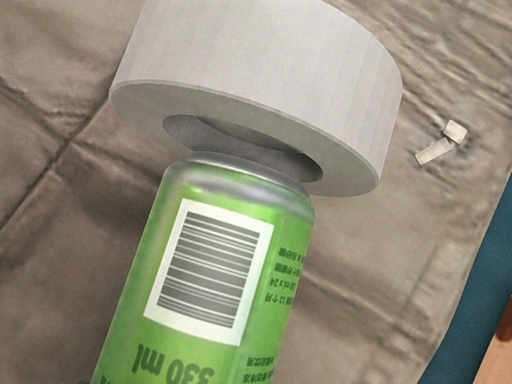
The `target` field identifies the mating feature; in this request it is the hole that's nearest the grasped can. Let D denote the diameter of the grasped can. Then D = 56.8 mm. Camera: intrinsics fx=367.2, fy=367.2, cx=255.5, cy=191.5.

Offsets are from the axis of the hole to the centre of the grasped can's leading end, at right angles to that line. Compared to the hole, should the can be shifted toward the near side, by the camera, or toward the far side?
Toward the near side, 7.6 mm.
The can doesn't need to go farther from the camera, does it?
No, it doesn't.
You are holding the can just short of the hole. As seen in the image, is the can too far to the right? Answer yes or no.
Yes
